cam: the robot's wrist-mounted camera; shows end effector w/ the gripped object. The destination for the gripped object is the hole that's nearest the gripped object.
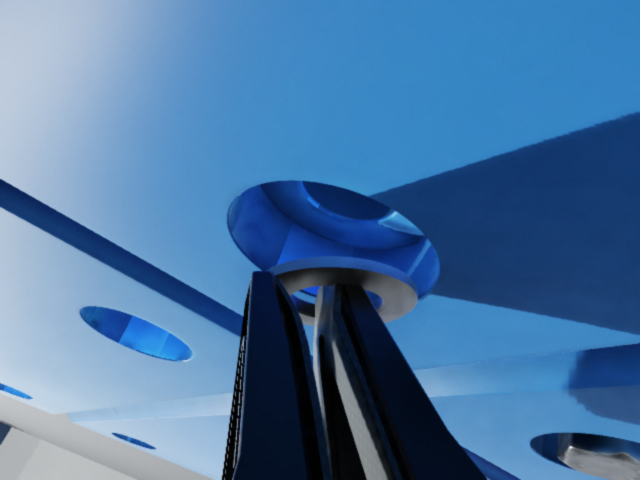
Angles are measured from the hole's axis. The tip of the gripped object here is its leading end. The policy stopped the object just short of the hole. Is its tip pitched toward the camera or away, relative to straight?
Its tip is pitched toward the camera.
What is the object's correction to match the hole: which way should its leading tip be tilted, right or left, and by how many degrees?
Right, 14.0 degrees
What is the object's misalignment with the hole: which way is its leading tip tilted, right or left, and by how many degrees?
Left, 14.0 degrees
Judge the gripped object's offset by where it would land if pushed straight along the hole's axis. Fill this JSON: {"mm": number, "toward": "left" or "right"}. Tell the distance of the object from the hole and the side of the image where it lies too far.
{"mm": 3.4, "toward": "right"}
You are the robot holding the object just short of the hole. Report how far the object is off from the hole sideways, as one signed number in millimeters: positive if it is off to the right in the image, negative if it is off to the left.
+3.4 mm
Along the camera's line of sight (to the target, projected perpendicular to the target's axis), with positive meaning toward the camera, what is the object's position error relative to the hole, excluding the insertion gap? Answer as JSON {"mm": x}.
{"mm": -4.2}
